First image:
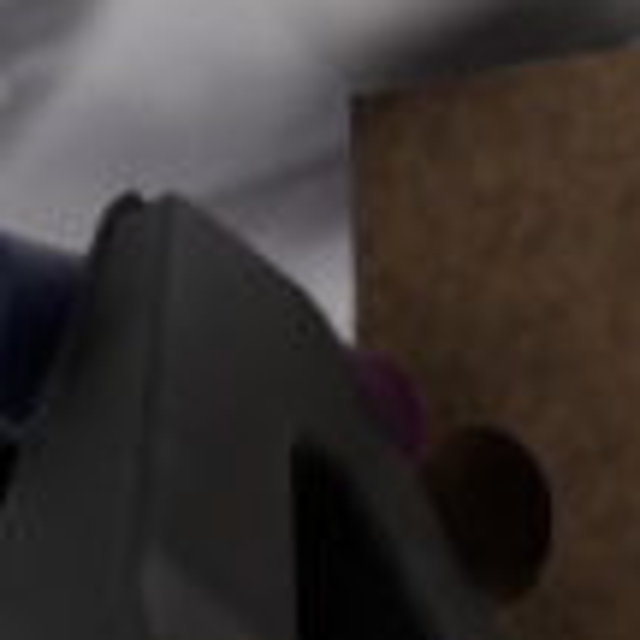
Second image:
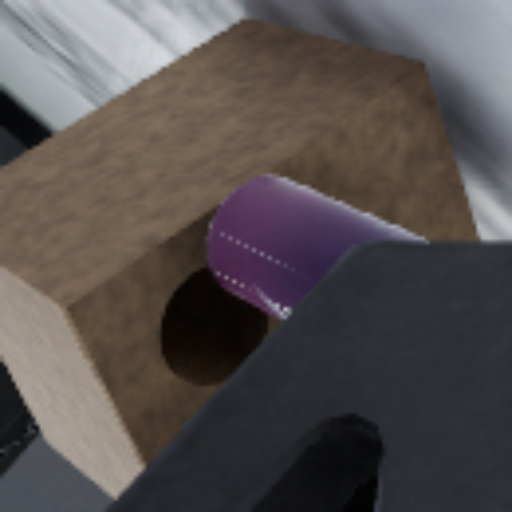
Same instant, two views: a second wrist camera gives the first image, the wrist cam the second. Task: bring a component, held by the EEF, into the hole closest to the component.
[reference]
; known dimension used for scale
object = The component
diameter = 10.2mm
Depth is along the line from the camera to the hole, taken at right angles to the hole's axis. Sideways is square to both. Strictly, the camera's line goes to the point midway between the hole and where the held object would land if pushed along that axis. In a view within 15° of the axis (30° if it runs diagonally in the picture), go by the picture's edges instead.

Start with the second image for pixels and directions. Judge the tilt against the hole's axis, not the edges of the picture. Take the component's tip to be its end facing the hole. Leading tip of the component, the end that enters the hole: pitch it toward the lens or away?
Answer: Away

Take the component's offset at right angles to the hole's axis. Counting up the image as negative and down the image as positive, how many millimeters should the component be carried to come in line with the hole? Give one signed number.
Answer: +8 mm

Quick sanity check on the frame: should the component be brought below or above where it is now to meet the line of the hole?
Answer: Below
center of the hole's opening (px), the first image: (477, 516)
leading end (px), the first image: (359, 431)
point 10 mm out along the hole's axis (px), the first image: (387, 509)
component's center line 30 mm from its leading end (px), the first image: (85, 356)
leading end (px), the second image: (251, 232)
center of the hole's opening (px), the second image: (215, 324)
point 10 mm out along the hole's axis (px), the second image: (283, 362)
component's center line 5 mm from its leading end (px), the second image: (290, 251)
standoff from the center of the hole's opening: 3 mm
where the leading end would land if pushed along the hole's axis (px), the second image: (233, 223)
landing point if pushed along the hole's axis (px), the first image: (383, 434)

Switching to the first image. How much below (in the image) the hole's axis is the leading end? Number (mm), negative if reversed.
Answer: -4

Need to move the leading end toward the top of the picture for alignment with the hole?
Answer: no
